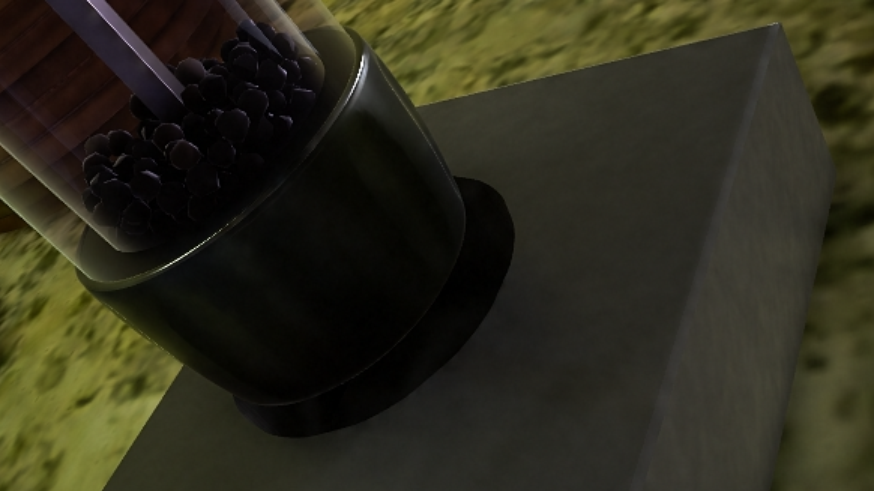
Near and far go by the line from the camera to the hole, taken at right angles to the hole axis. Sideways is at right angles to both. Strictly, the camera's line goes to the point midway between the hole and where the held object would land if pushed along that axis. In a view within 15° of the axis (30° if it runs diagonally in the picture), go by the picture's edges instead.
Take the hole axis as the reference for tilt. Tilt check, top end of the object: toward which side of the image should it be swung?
Right

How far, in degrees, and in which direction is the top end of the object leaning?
2° to the left

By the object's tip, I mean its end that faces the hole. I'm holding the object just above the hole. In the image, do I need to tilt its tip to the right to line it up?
No

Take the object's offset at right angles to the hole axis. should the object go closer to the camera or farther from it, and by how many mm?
closer to the camera, 1.8 mm

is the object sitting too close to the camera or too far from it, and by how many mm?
too far from the camera, 1.8 mm

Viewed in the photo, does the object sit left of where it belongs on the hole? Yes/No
Yes
